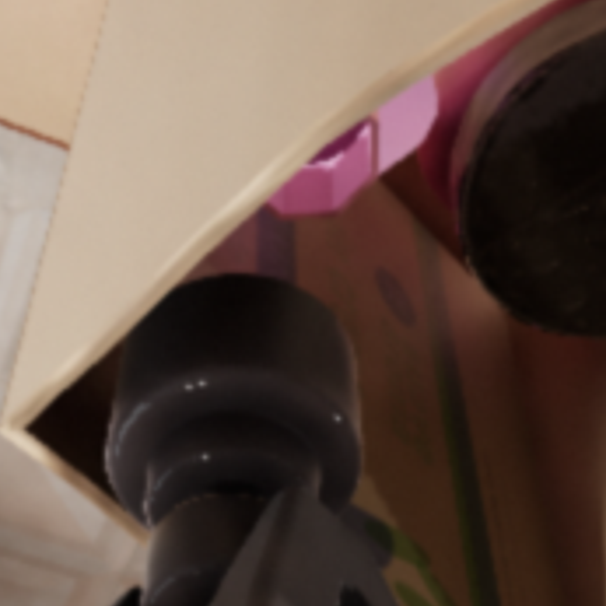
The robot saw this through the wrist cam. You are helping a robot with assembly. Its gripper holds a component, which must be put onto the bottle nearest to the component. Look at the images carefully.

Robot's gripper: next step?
Shift the component 10.4 mm to the right and 2.1 mm away from the viewer. Then push it straight on.
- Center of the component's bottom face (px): (237, 374)
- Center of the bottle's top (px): (306, 154)
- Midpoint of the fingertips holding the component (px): (241, 568)
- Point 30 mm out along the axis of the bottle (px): (306, 236)
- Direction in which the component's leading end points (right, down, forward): [0.06, -0.71, 0.70]
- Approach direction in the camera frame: [0.08, -0.71, 0.70]
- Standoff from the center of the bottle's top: 72.6 mm
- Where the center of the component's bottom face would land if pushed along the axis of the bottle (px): (252, 144)
